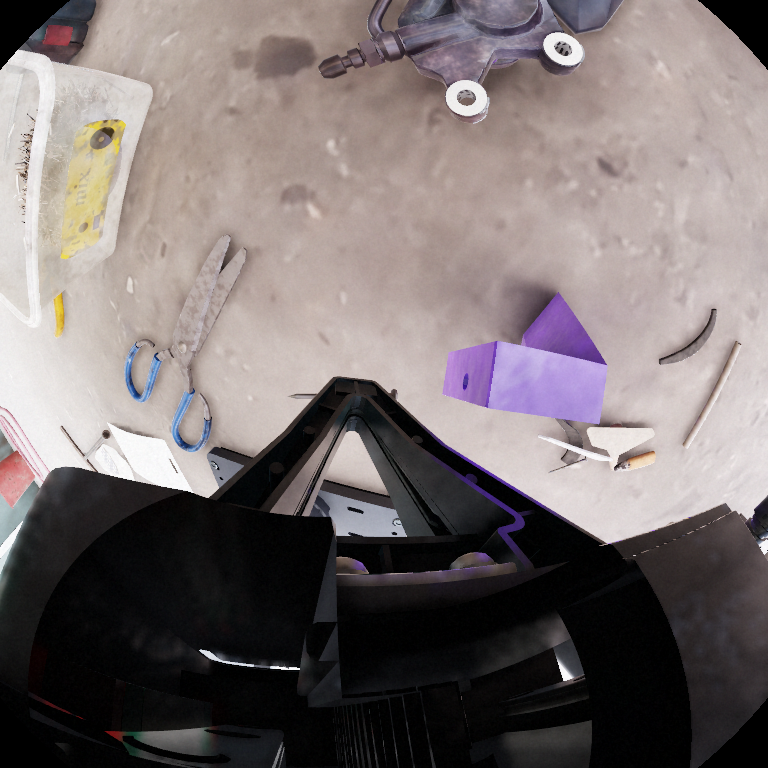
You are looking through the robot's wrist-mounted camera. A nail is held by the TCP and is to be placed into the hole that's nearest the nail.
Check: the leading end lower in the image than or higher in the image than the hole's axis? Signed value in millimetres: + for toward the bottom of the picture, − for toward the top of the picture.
+7.8
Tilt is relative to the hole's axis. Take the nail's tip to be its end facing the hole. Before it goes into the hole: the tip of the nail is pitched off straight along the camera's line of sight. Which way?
Away from the lens
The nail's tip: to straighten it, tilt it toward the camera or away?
Toward, by 21°.
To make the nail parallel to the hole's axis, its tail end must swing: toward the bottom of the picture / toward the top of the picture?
up
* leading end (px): (395, 395)
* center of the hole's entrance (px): (465, 381)
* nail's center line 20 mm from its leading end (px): (333, 396)
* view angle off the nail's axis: 65°
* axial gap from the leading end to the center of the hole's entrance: 22.2 mm
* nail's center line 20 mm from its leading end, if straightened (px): (332, 385)
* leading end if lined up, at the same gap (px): (398, 371)
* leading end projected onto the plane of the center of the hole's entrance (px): (461, 405)
